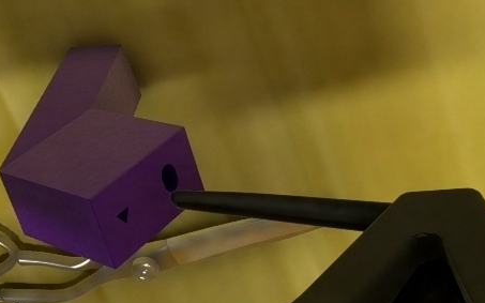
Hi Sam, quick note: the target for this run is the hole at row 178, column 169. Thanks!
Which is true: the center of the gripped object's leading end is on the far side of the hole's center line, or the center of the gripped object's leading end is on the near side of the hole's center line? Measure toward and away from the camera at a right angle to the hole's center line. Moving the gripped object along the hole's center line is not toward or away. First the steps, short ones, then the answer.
Leading end at (171, 199), hole at (169, 178)
Gap along the axis ≈ 19.7 mm
Pushed straight in, it lands at (113, 182)
Its miss has a component of 53.1 px to the near side
Scale that way ≈ 3.08 px/mm
Offset = 53.1 / 3.08 = 17.2 mm
Answer: near side

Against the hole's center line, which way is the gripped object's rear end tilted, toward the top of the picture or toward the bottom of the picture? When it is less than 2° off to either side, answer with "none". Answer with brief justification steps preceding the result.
Leading end at (171, 199)
30 mm back along its center line: (294, 209)
If it were straight, that would be at (278, 228)
The difference has a component of 22.4 px toward the top of the picture
At about 5.27 px/mm, that's 22.4 / 5.27 = 4.3 mm
Its rear end leans asin(4.3 / 30) = 8° that way, so its leading end points toward the bottom of the picture
Answer: up

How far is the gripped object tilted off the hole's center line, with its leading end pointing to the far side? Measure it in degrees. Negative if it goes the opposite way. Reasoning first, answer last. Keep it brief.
If it were straight, the gripped object would be seen about 45° from end-on
It's seen about 54° from end-on
Its rear end leans 54 - 45 = 9° to the far side, so its leading end points to the near side
Answer: -9
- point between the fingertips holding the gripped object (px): (446, 214)
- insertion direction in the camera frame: [-0.76, -0.04, 0.65]
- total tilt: 11°
